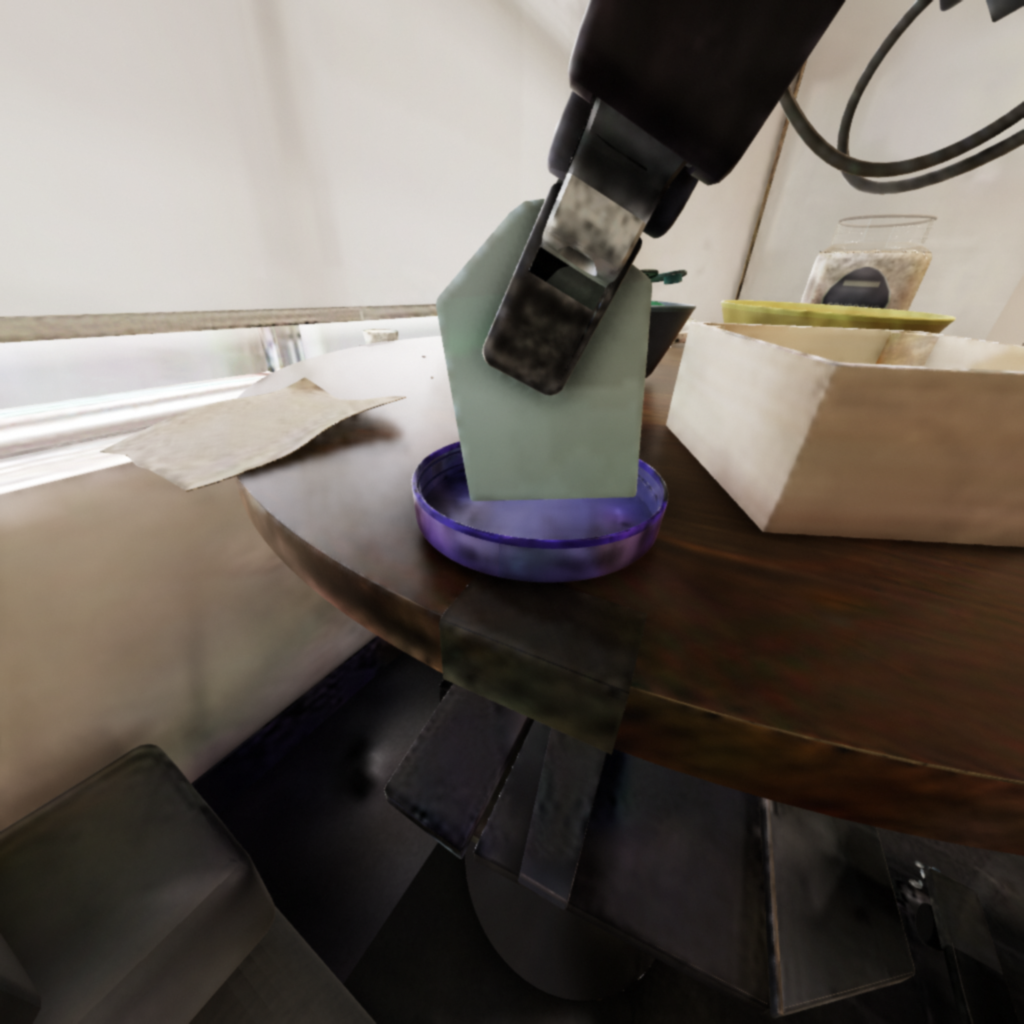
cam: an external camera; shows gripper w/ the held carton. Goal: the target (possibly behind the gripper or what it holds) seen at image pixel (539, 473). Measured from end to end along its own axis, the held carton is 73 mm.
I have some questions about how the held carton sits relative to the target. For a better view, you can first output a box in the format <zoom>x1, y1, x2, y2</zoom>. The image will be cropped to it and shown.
<zoom>320, 180, 900, 760</zoom>
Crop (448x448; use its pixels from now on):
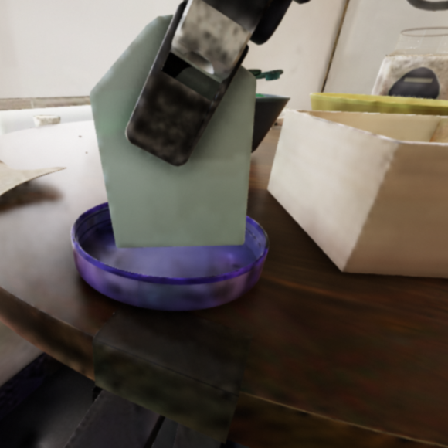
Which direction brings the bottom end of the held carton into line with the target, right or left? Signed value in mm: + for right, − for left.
-5.7
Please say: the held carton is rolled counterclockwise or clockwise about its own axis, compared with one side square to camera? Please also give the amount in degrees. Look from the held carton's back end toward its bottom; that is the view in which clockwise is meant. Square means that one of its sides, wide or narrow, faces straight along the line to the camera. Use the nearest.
4° clockwise
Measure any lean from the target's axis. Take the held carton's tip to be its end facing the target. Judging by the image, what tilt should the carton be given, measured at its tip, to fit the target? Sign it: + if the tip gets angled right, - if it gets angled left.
-7°
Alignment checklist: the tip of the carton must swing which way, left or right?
left
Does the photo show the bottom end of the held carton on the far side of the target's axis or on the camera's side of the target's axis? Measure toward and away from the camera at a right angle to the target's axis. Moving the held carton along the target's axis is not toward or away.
camera's side
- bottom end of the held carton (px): (181, 221)
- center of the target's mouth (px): (169, 226)
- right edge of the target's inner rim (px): (264, 234)
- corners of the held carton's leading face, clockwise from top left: (138, 202), (233, 199), (245, 247), (115, 248)
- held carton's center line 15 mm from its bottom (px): (180, 189)
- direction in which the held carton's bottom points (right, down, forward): [0.09, 0.86, 0.50]
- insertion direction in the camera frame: [-0.04, 0.86, 0.50]
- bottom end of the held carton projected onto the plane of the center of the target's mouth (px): (180, 235)
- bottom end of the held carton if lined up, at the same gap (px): (170, 213)
